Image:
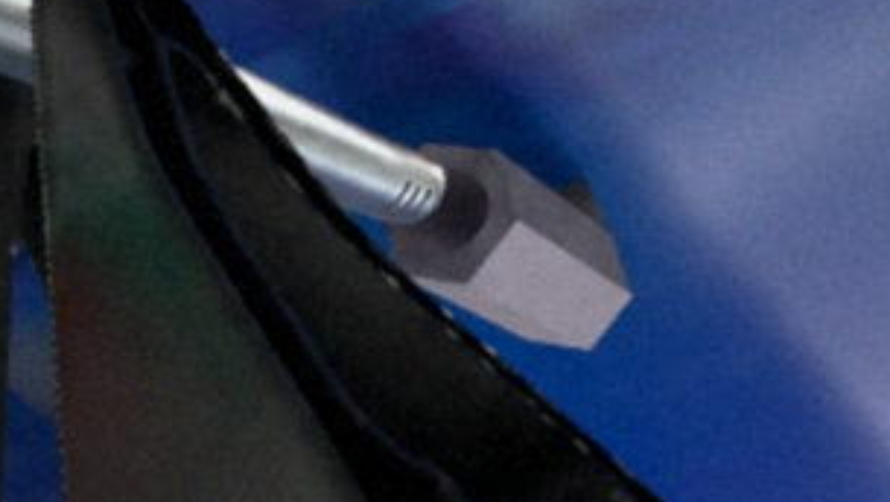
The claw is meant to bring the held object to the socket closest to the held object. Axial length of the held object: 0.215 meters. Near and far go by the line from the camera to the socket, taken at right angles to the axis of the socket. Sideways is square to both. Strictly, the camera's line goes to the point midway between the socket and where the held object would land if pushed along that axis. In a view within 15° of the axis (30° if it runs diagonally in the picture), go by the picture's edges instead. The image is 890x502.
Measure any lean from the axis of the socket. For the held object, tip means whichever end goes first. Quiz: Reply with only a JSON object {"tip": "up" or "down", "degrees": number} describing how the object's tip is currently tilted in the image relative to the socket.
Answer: {"tip": "up", "degrees": 4}
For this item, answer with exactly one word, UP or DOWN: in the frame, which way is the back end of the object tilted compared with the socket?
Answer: DOWN
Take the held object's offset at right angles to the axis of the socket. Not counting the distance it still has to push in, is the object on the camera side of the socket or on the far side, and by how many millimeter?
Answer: On the far side, 1.7 mm.
